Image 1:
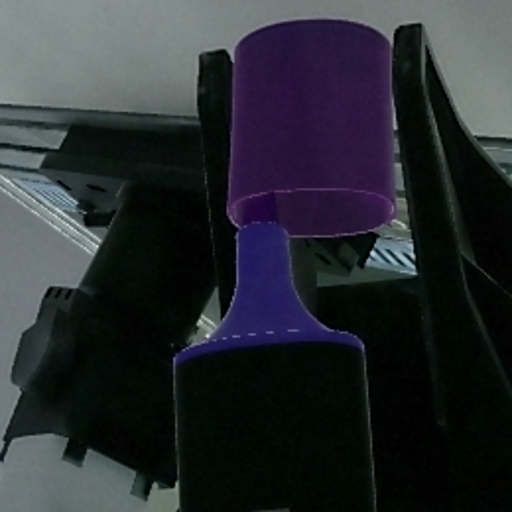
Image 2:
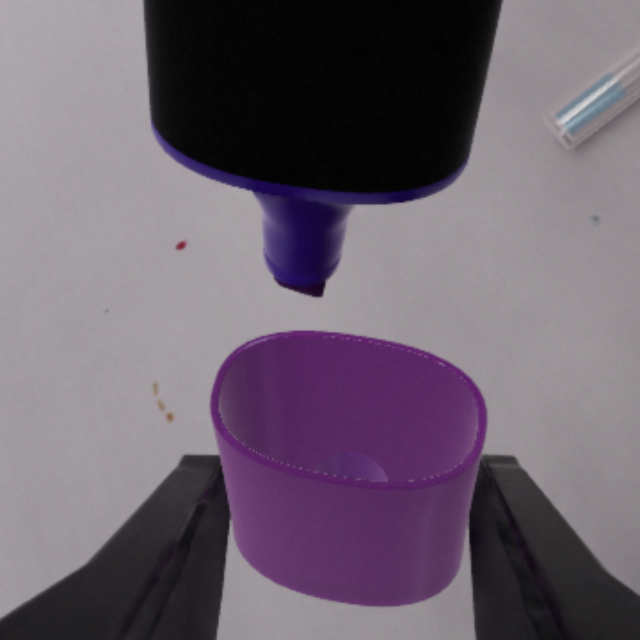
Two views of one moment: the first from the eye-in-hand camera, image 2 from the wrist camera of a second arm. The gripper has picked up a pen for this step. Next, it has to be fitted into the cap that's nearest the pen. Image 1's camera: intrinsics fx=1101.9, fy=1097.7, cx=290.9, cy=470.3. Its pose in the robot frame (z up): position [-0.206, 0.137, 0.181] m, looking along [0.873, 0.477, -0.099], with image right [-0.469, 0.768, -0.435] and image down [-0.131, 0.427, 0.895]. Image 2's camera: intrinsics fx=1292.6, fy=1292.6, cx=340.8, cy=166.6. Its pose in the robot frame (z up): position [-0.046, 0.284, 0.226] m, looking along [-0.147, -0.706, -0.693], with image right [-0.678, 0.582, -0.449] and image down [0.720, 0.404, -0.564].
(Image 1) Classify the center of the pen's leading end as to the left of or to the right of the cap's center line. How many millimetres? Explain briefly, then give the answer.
Leading end at (260, 194), cap at (311, 214)
Gap along the axis ≈ 2.2 mm
Pushed straight in, it lands at (260, 181)
Its miss has a component of 51.7 px to the left
Scale that way ≈ 6.45 px/mm
Offset = 51.7 / 6.45 = 8.0 mm
Answer: left, 8.0 mm
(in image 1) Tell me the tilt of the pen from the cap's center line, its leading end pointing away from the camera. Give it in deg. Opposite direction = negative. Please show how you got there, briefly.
If it were straight, the pen would be seen about 61° from end-on
It's seen about 60° from end-on
Its rear end leans 61 - 60 = 1° nearer to the camera, so its leading end points further from the camera
Answer: 1
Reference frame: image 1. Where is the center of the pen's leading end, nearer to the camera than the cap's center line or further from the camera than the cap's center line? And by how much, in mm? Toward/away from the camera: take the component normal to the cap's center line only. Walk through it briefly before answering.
Image 1: leading end at (260, 194), cap at (311, 214)
Image 2: leading end at (300, 291), cap at (348, 405)
Let g be the gap along the axis, d the offset away from image 1's camera, and s the offset to the right in image 1
s ≈ -8.0 mm
In image 1 it looks -2.9 mm out along the axis: 0.88 g + 0.47 d + 0.01 s = -2.9
In image 2 it looks 11.4 mm out along the axis: 0.49 g - 0.84 d - 0.25 s = 11.4
Solving: g = 2.1 mm, d = -10.0 mm
Answer: nearer, 10.0 mm
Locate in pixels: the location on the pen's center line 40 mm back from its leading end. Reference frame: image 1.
(274, 448)
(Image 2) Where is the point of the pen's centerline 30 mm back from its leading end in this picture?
(315, 91)
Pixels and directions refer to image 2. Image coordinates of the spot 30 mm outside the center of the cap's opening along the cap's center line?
(348, 216)
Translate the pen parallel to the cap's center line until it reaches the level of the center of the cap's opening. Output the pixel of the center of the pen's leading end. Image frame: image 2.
(301, 303)
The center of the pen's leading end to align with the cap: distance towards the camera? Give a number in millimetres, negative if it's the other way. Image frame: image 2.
12.0
